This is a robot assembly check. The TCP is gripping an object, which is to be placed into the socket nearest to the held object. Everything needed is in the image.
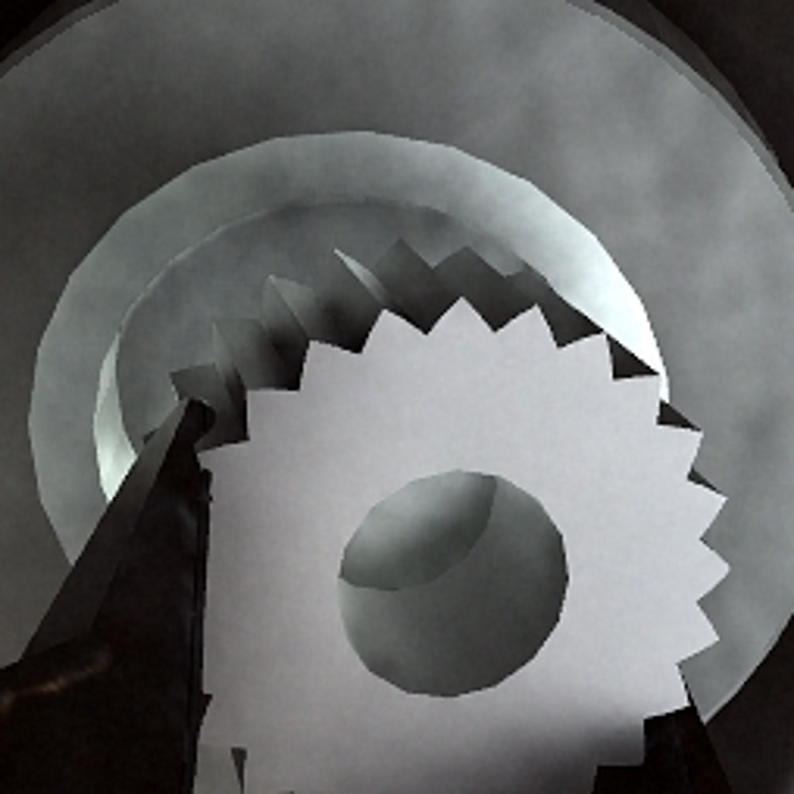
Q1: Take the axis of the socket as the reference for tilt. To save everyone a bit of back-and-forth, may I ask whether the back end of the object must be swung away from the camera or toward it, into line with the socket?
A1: Away
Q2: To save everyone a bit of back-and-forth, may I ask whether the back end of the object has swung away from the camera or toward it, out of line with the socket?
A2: Toward
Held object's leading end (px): [394, 491]
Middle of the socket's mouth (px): [351, 438]
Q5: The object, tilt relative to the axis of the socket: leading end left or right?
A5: Left
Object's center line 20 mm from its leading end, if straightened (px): [389, 626]
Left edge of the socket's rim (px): [93, 423]
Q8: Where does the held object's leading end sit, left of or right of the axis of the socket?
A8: Right
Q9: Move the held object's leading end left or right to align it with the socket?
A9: Left
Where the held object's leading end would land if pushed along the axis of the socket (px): [398, 397]
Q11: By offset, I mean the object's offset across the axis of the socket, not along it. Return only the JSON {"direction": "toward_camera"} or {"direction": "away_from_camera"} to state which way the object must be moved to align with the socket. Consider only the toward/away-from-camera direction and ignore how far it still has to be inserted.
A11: {"direction": "away_from_camera"}
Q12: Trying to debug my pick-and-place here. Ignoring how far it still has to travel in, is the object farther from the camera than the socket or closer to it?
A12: Closer
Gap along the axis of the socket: 17 mm
